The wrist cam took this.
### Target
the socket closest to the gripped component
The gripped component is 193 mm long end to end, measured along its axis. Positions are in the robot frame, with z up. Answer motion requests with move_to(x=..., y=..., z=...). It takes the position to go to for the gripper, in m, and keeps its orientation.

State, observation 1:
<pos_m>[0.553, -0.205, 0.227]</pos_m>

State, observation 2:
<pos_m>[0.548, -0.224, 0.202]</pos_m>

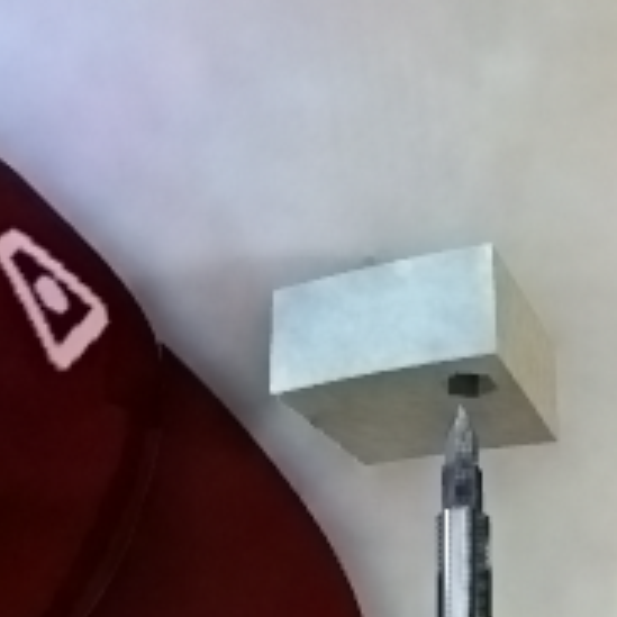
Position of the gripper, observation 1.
[0.553, -0.205, 0.227]

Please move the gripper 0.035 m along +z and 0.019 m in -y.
move_to(x=0.548, y=-0.243, z=0.237)
